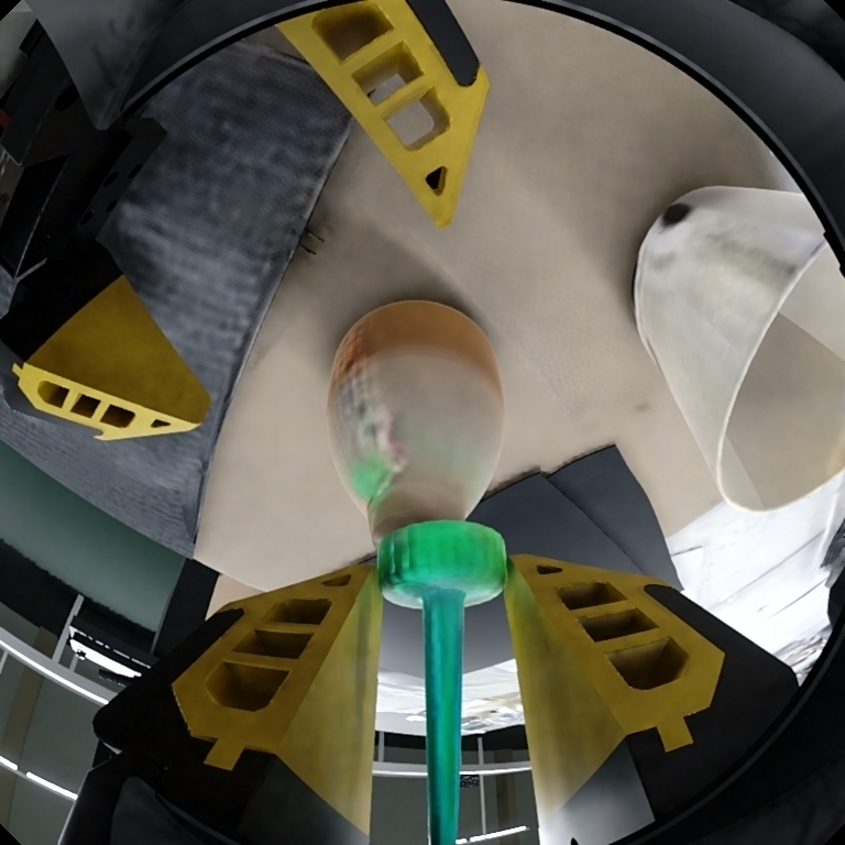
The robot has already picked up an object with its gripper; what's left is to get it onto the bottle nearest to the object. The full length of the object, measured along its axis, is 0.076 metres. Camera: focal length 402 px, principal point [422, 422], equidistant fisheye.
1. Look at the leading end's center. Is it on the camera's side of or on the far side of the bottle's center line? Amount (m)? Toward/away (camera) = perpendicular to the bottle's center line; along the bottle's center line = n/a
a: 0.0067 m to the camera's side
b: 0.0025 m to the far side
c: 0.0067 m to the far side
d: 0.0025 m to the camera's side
d
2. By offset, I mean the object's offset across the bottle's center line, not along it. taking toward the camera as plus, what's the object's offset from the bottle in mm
+2.5 mm
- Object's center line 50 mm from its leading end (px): [450, 749]
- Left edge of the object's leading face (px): [378, 549]
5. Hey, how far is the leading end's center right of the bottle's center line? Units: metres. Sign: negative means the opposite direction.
0.0062
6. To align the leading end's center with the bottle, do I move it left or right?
Left
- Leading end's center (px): [440, 547]
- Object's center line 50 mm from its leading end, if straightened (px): [449, 749]
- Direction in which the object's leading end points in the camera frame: [-0.02, -0.74, 0.67]
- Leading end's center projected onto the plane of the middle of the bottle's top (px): [440, 534]
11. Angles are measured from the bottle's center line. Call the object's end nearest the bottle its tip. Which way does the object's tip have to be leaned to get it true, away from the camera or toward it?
Away
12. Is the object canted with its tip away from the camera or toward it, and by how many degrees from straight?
Tip toward the camera, 10°
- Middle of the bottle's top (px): [416, 540]
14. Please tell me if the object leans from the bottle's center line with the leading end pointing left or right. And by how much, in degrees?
Left, 1°
